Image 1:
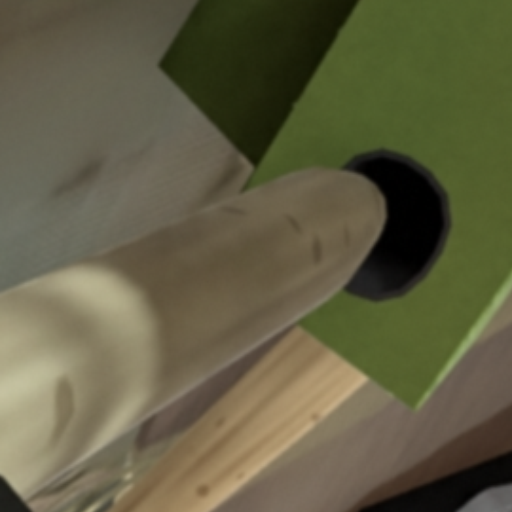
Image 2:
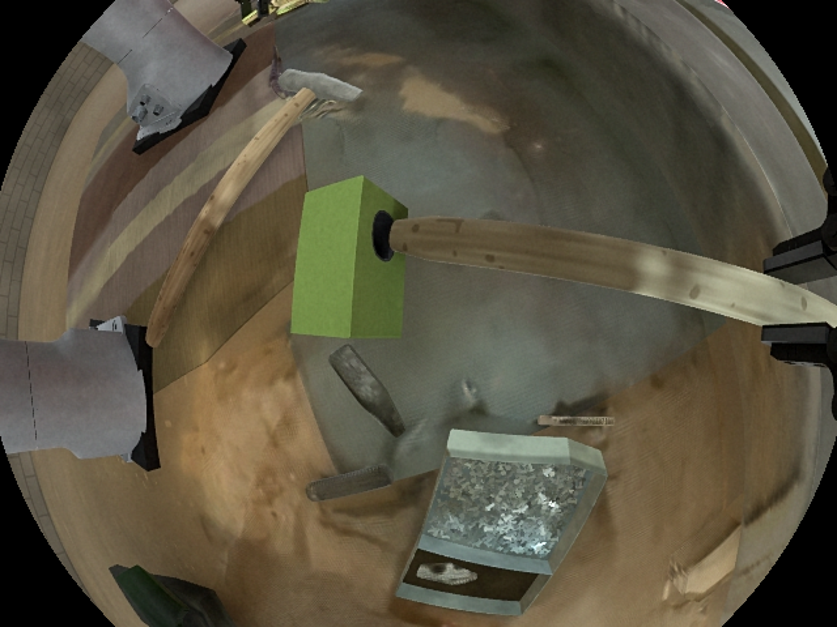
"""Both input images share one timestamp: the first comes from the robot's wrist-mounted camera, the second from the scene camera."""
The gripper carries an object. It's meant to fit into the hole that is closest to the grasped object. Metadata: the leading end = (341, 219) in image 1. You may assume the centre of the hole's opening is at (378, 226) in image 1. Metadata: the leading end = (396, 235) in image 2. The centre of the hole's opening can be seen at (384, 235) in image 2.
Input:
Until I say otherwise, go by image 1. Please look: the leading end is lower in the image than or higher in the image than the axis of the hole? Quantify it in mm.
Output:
1.5 mm higher

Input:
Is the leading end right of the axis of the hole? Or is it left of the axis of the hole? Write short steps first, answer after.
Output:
Leading end at (341, 219), hole at (378, 226)
Gap along the axis ≈ 3.7 mm
Pushed straight in, it lands at (348, 213)
Its miss has a component of 30.6 px left
Scale that way ≈ 6.08 px/mm
Offset = 30.6 / 6.08 = 5.0 mm
Answer: Left

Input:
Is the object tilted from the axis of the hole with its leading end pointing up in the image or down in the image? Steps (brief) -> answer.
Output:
Leading end at (341, 219)
50 mm back along its center line: (245, 272)
If it were straight, that would be at (216, 319)
The difference has a component of 49.8 px up in the image
At about 7.11 px/mm, that's 49.8 / 7.11 = 7.0 mm
Its tail end leans asin(7.0 / 50) = 8° that way, so its leading end points down in the image
Answer: Down

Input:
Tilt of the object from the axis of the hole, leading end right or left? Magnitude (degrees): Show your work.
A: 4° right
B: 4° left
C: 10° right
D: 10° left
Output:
Leading end at (341, 219)
50 mm back along its center line: (245, 272)
If it were straight, that would be at (216, 319)
The difference has a component of 27.1 px right
At about 7.05 px/mm, that's 27.1 / 7.05 = 3.8 mm
Its tail end leans asin(3.8 / 50) = 4° that way, so its leading end points left
Answer: B
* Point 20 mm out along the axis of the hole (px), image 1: (336, 262)
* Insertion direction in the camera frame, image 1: [0.43, -0.24, 0.87]
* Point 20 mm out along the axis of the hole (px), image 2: (422, 231)
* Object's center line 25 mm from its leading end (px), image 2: (443, 238)
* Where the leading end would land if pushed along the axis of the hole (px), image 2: (390, 236)

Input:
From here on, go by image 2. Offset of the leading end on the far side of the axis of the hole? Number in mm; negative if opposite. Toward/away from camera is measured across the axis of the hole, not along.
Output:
5.2

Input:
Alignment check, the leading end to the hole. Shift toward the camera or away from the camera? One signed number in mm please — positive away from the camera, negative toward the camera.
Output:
-5.2

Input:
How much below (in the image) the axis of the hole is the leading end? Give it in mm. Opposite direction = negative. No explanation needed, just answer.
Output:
0.7

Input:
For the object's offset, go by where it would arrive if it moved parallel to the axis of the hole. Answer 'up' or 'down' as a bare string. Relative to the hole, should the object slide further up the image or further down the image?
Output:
up
